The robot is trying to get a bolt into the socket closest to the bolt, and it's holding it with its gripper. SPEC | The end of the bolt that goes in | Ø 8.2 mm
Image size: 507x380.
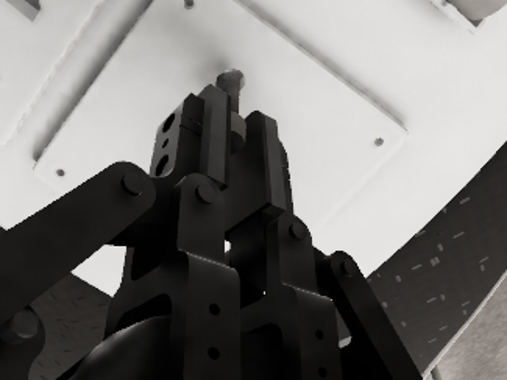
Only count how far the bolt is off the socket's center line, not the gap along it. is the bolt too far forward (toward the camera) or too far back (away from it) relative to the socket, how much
too far forward, 2.7 mm

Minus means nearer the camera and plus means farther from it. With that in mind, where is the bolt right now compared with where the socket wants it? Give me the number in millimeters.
-2.7 mm

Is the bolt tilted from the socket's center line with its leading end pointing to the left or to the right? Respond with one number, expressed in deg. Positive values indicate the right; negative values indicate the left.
1

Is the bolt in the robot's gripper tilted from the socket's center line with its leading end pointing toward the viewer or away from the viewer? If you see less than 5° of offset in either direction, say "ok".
Toward

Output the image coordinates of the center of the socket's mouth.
[232, 80]

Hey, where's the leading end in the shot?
[228, 80]

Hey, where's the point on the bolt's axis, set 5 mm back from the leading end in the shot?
[227, 90]

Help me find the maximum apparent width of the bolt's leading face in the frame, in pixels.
24 px

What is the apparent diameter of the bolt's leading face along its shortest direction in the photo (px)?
17 px

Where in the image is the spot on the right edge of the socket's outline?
[245, 81]

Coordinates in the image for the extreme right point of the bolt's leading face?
[240, 80]

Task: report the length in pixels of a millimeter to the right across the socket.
2.8

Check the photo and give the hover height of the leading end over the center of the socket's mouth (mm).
6.1 mm

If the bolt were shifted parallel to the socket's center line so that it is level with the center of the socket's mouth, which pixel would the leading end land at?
[228, 73]

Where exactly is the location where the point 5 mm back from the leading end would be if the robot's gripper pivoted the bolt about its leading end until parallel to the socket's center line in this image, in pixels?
[227, 85]

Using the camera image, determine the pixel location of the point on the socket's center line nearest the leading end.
[232, 87]
